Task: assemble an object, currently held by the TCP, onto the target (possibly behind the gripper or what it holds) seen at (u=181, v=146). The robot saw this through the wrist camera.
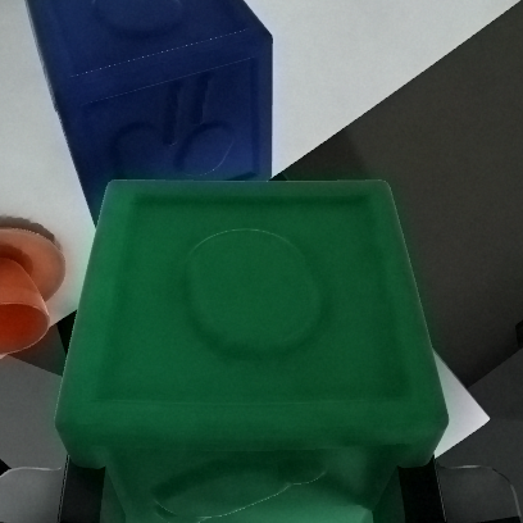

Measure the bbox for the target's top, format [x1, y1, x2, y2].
[57, 35, 277, 241]

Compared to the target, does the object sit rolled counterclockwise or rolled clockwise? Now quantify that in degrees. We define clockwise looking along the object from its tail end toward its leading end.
clockwise, 3°

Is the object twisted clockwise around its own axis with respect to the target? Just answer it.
yes

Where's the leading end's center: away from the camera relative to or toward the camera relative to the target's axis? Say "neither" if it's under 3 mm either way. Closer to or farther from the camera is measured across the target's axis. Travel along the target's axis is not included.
neither

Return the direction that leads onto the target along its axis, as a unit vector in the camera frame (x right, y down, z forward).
[-0.45, -0.60, 0.66]

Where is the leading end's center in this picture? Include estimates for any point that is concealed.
(247, 271)

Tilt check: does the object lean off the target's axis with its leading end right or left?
right

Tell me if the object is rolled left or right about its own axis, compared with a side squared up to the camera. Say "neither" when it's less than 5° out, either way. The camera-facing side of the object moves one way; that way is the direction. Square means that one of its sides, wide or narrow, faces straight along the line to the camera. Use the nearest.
neither

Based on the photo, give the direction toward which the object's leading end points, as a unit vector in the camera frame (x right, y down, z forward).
[-0.04, -0.54, 0.84]

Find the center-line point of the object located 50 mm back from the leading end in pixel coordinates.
(250, 487)

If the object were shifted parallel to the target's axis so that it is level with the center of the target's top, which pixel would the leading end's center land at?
(180, 146)

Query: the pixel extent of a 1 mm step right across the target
3.9

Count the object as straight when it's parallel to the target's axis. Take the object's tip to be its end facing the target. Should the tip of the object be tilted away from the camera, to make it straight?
No

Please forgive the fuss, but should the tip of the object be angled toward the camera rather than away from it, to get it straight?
Yes
